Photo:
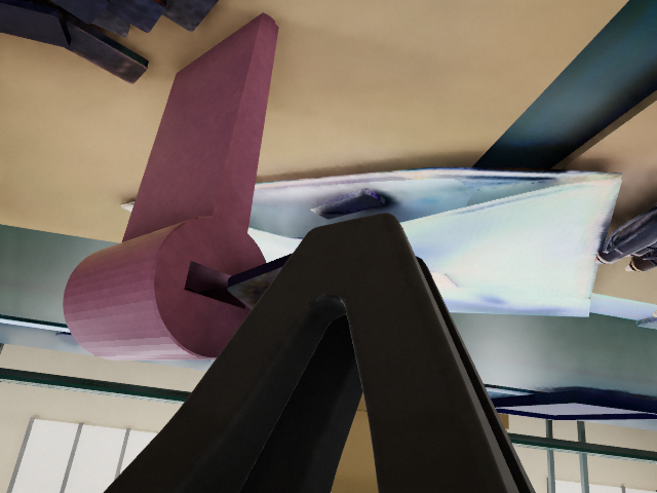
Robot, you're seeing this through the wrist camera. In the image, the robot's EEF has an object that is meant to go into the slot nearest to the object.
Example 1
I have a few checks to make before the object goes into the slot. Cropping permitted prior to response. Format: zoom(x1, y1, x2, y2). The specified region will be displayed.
zoom(140, 190, 300, 350)
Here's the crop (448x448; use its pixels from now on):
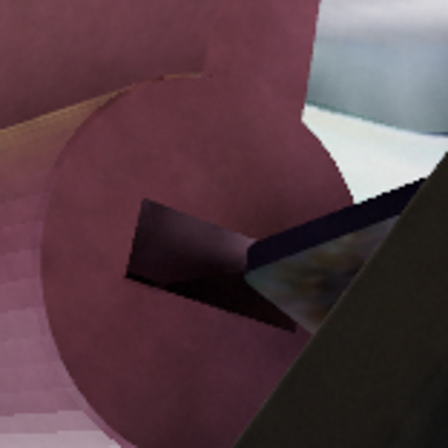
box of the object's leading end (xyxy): [237, 247, 337, 352]
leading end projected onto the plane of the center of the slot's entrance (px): (259, 306)
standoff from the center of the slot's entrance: 3.1 mm

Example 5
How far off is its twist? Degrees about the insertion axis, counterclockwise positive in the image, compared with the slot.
-11

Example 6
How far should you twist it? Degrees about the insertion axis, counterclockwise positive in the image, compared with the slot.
+11

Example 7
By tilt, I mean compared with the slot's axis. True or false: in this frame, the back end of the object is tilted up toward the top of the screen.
True

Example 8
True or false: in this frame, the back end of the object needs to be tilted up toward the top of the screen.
False

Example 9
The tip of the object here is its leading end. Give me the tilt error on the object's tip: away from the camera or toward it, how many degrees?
Toward the camera, 19°
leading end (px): (290, 301)
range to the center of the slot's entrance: 8.8 cm

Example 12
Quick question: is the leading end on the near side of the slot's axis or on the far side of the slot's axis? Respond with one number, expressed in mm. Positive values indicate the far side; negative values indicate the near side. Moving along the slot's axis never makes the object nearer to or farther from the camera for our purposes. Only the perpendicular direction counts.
+2.5

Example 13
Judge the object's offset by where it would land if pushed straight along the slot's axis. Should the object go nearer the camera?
Yes
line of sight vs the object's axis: 58°
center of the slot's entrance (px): (222, 268)

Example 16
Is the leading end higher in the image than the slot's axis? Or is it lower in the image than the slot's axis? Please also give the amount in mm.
2.7 mm lower

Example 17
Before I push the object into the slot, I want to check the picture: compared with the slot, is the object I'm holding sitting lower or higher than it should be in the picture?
lower
